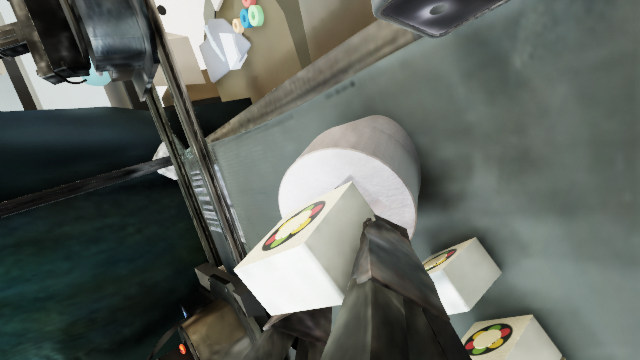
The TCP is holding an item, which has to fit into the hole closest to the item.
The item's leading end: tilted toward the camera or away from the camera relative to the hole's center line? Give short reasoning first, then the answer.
Leading end at (333, 218)
30 mm back along its center line: (294, 269)
If it were straight, that would be at (309, 270)
The difference has a component of 6.7 px away from the camera
At about 2.11 px/mm, that's 6.7 / 2.11 = 3.2 mm
Its back end leans asin(3.2 / 30) = 6° that way, so its leading end points toward the camera
So: Toward

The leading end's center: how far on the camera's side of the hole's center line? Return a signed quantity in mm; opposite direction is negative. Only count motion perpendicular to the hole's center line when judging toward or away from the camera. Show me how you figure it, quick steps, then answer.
Leading end at (333, 218), hole at (343, 213)
Gap along the axis ≈ 33.4 mm
Pushed straight in, it lands at (350, 180)
Its miss has a component of 33.2 px toward the camera
Scale that way ≈ 1.62 px/mm
Offset = 33.2 / 1.62 = 20.5 mm
So: 20.5

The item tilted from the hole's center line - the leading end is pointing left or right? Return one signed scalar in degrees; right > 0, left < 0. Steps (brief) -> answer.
Leading end at (333, 218)
30 mm back along its center line: (294, 269)
If it were straight, that would be at (309, 270)
The difference has a component of 14.2 px left
At about 3.05 px/mm, that's 14.2 / 3.05 = 4.7 mm
Its back end leans asin(4.7 / 30) = 9° that way, so its leading end points right
So: 9

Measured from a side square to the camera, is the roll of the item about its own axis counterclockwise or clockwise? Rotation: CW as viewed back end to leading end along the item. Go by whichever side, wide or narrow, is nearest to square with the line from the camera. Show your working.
Across its leading end, its midline runs from (317, 197) to (348, 238)
Square to the camera, that would run from (312, 202) to (354, 234)
So it's rolled about 23° clockwise
So: Clockwise

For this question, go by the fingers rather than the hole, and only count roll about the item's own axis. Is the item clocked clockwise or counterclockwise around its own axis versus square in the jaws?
Clockwise

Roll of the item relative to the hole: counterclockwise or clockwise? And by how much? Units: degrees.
Clockwise, 13°

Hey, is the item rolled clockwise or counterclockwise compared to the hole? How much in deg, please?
Clockwise, 13°

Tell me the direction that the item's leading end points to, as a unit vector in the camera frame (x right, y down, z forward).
[0.46, -0.47, 0.75]

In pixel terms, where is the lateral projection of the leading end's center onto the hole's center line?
(325, 255)
